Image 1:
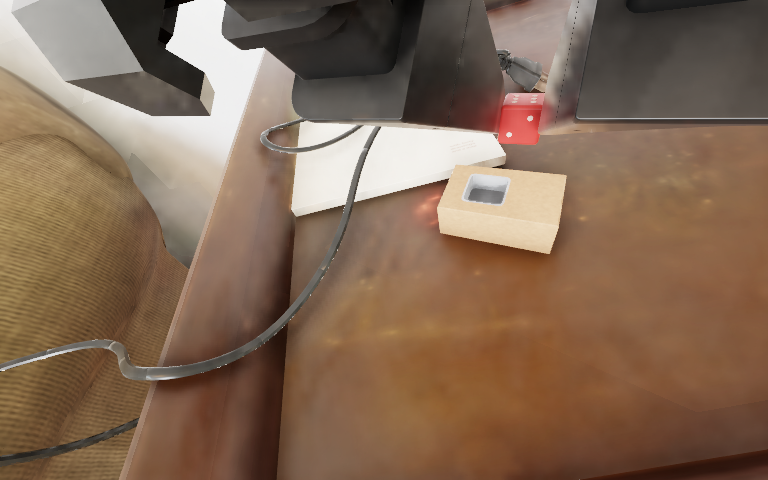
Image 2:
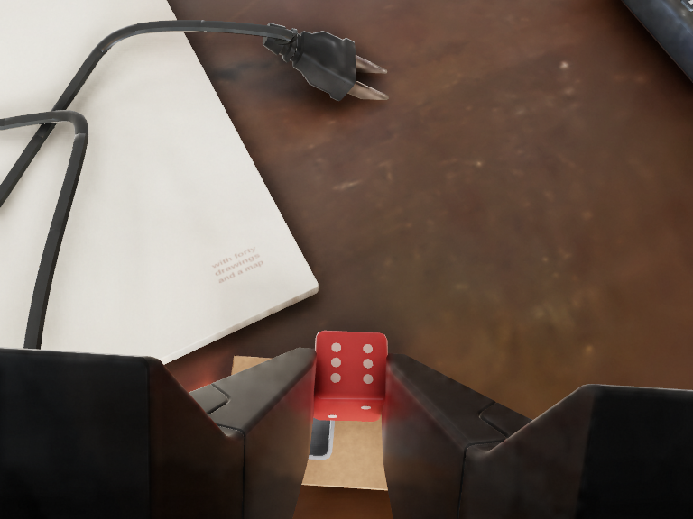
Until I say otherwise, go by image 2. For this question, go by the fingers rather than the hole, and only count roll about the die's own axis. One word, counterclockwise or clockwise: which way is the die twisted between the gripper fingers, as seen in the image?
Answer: counterclockwise
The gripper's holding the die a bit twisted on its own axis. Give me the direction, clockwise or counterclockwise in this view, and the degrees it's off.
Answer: Counterclockwise, 2°
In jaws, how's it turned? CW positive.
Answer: -2°
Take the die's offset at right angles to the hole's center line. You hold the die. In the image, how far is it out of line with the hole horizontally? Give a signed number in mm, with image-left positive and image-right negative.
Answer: -11 mm
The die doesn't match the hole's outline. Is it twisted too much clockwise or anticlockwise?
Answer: anticlockwise
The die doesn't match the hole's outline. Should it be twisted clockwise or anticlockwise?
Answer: clockwise
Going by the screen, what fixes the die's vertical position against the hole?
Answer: Bring it lower
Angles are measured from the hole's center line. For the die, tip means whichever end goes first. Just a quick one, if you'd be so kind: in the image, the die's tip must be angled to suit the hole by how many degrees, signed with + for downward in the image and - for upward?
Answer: -11°
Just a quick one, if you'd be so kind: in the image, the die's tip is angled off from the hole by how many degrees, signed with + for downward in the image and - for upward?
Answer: +11°
